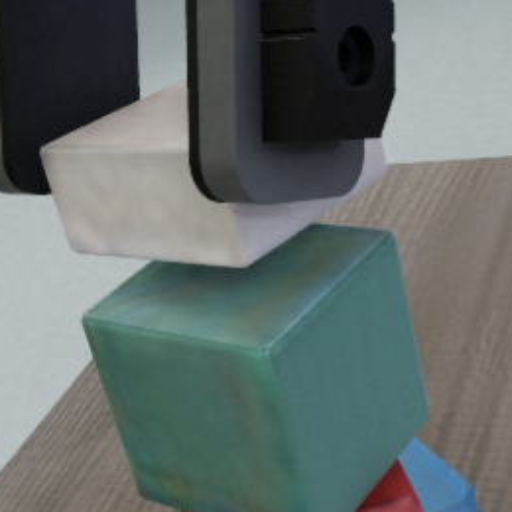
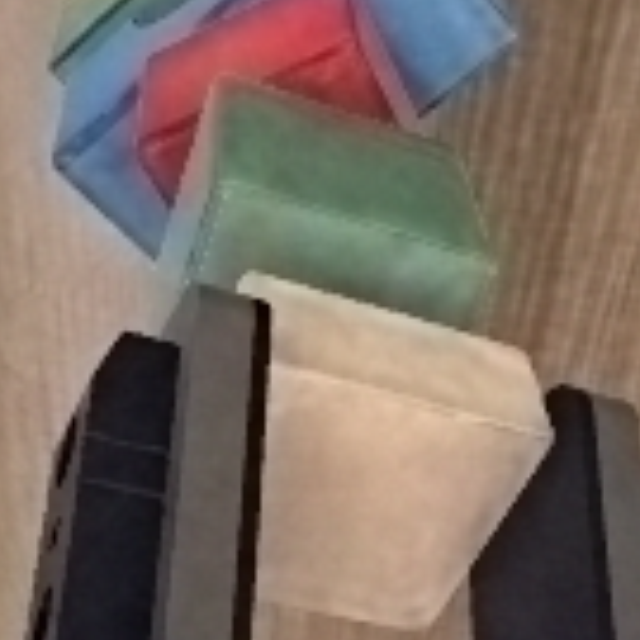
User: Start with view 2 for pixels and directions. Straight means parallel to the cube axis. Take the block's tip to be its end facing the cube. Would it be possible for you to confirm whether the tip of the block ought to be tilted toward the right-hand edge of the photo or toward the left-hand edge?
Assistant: It ought to be tilted toward the right-hand edge.
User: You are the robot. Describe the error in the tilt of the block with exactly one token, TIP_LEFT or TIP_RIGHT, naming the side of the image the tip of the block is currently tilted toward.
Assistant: TIP_LEFT
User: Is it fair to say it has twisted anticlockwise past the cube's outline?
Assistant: No
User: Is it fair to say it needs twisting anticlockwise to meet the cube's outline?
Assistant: Yes
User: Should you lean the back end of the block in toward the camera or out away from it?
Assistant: toward
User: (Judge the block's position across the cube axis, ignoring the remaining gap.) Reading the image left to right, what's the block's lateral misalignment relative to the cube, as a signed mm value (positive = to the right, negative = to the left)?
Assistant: +1 mm
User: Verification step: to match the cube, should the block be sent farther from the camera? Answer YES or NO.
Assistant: NO
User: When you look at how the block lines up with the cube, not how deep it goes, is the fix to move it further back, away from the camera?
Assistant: No
